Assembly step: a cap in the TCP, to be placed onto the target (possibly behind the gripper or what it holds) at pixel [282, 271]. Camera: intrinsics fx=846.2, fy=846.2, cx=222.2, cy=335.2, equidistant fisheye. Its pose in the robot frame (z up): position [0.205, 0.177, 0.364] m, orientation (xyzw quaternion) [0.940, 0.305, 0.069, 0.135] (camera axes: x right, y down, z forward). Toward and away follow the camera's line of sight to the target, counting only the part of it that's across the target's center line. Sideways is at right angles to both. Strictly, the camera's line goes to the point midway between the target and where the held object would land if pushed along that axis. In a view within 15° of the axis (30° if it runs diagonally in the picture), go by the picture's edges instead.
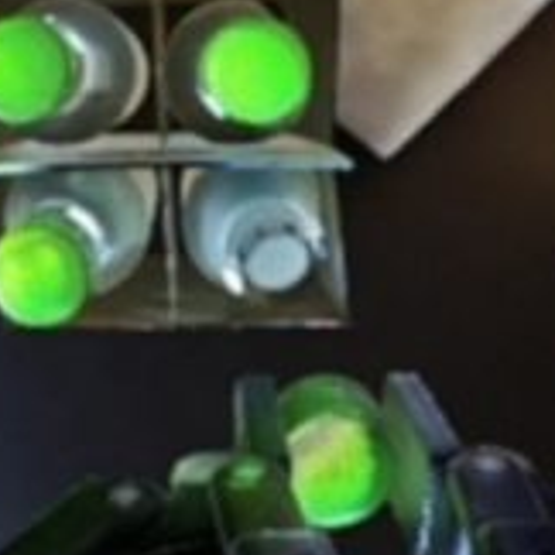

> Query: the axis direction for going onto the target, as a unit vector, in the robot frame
[0.00, 0.00, -1.00]
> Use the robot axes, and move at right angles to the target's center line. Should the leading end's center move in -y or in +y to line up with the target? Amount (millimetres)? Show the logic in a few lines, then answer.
Move right ≈ 6.5 mm, along [0.49, 0.87, 0.00]
Move away from the camera ≈ -23.6 mm, along [0.87, -0.49, 0.00]
y: 6.5 × 0.87 + -23.6 × -0.49 = 17.2 mm
So: 17.2 mm +y
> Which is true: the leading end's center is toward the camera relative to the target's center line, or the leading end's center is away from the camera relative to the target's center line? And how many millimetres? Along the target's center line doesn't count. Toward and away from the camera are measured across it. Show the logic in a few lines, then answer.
Leading end at (320, 431), target at (282, 271)
Gap along the axis ≈ 42.1 mm
Pushed straight on, it lands at (295, 365)
Its miss has a component of 90.5 px away from the camera
Scale that way ≈ 3.83 px/mm
Offset = 90.5 / 3.83 = 23.6 mm
So: 23.6 mm away
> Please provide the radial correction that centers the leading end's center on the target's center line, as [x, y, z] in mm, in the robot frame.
[-17.3, 17.3, 0.0]
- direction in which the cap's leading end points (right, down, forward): [-0.07, -0.34, 0.94]
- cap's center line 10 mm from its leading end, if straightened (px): (328, 452)
